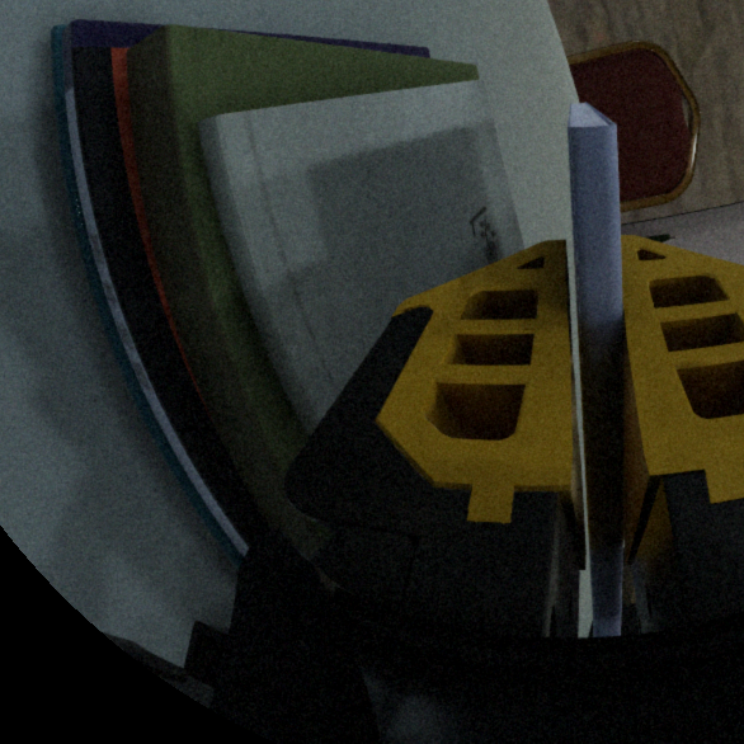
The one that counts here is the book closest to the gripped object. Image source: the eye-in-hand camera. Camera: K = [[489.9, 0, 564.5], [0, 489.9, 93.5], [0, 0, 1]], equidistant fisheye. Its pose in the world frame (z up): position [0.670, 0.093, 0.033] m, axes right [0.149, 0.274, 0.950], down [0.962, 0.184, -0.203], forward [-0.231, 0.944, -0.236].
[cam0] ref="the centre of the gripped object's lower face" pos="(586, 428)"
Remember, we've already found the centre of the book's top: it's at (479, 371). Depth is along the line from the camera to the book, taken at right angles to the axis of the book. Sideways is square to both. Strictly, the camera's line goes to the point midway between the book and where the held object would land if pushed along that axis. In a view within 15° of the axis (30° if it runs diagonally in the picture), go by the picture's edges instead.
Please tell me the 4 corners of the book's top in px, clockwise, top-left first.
(216, 112), (485, 78), (579, 440), (496, 667)
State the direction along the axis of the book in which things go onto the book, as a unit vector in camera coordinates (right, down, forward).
[-0.95, 0.20, 0.24]
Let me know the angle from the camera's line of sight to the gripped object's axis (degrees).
90°
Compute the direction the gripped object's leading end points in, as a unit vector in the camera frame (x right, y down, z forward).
[-1.00, 0.05, 0.02]
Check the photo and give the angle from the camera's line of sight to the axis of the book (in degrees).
63°
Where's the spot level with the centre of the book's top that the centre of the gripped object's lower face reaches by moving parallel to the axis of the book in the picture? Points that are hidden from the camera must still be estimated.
(476, 426)
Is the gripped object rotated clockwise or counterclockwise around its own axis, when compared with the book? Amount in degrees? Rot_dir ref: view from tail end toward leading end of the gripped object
Clockwise, 2°
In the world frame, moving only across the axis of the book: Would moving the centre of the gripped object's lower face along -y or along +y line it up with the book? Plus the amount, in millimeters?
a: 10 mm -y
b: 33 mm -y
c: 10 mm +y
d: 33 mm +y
c
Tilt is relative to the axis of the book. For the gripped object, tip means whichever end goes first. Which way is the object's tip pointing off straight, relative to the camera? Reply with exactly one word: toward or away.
toward
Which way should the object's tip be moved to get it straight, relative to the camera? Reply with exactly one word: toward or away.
away
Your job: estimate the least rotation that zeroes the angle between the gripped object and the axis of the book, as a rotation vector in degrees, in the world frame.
[14, -6, 0]
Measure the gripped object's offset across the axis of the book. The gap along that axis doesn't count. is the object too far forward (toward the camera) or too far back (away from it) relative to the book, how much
too far forward, 2 mm
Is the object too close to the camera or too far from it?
Too close
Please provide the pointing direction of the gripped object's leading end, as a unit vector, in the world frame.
[-0.10, -0.25, -0.96]
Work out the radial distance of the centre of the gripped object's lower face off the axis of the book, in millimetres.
21 mm
